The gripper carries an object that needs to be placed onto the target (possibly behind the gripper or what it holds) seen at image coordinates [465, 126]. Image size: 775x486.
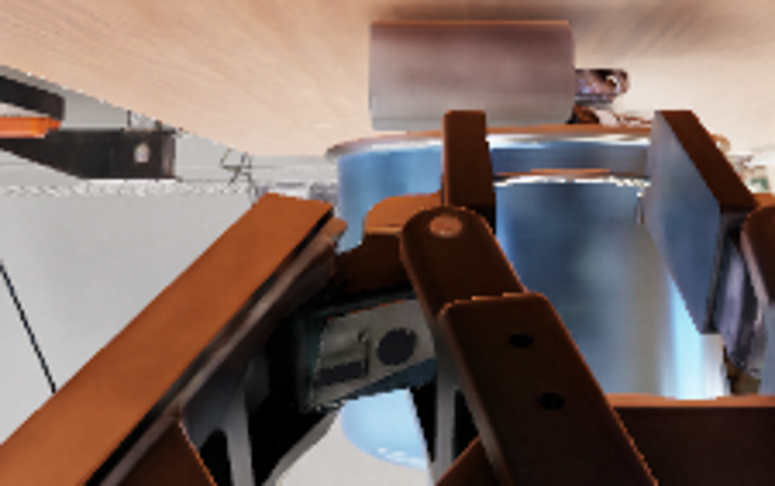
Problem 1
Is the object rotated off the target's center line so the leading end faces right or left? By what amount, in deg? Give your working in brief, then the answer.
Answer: Leading end at (522, 148)
30 mm back along its center line: (525, 271)
If it were straight, that would be at (523, 271)
The difference has a component of 1.7 px right
At about 4.16 px/mm, that's 1.7 / 4.16 = 0.4 mm
Its rear end leans asin(0.4 / 30) = 1° that way, so its leading end points left
Final answer: 1° left

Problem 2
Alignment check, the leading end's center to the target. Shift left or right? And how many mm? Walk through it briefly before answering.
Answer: Leading end at (522, 148), target at (465, 126)
Gap along the axis ≈ 5.2 mm
Pushed straight on, it lands at (521, 127)
Its miss has a component of 56.1 px right
Scale that way ≈ 4.08 px/mm
Offset = 56.1 / 4.08 = 13.8 mm
Final answer: 13.8 mm left
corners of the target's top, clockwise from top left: (367, 119), (574, 120), (552, 133), (370, 132)
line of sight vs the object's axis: 85°
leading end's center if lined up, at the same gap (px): (465, 147)
